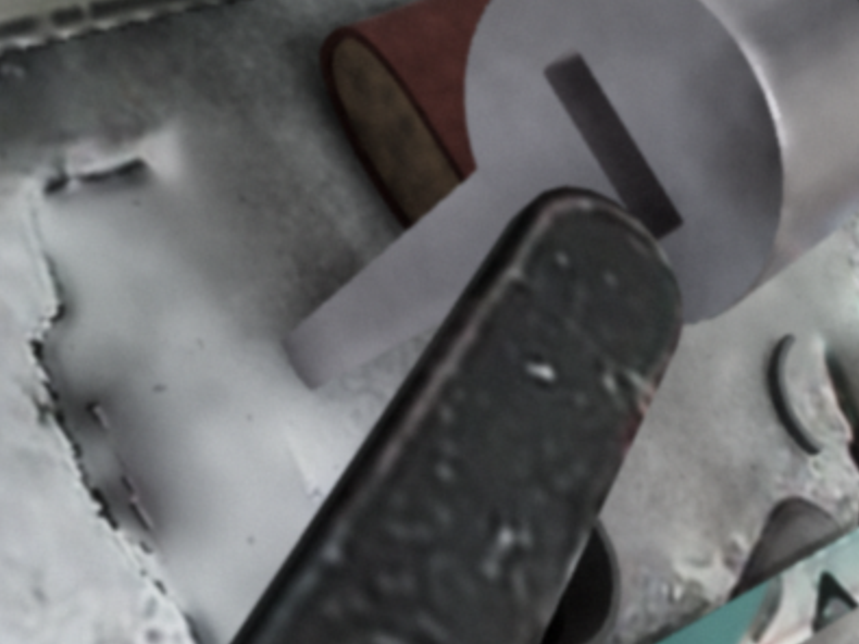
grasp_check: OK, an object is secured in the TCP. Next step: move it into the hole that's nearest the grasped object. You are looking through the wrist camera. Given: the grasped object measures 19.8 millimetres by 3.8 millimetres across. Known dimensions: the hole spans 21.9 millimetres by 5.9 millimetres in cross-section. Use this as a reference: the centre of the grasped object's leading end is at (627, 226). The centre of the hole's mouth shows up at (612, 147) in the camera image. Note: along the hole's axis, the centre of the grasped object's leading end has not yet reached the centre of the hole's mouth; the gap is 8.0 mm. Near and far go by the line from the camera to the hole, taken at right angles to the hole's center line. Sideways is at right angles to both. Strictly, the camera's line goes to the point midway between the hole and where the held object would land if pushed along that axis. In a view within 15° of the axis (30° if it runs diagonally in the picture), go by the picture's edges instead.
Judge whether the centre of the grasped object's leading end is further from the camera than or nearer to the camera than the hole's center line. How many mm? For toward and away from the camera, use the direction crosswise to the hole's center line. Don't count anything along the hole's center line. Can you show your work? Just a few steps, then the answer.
Leading end at (627, 226), hole at (612, 147)
Gap along the axis ≈ 8.0 mm
Pushed straight in, it lands at (672, 198)
Its miss has a component of 25.9 px nearer to the camera
Scale that way ≈ 7.24 px/mm
Offset = 25.9 / 7.24 = 3.6 mm
So: Nearer, 3.6 mm
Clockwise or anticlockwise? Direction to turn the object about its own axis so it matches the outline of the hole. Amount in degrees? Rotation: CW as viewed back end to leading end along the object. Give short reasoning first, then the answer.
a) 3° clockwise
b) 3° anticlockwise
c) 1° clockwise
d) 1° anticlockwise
Across its leading end, its midline runs from (590, 191) to (662, 260)
Matched to the hole, that would run from (592, 189) to (660, 261)
So it's rolled about 3° anticlockwise
So: a
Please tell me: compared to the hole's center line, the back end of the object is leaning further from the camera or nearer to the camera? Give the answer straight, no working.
Nearer
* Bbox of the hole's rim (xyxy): [541, 44, 686, 246]
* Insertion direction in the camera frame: [0.61, -0.39, 0.69]
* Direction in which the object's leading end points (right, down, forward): [0.34, -0.59, 0.73]
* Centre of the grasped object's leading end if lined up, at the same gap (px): (566, 172)
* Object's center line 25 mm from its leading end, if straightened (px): (461, 328)
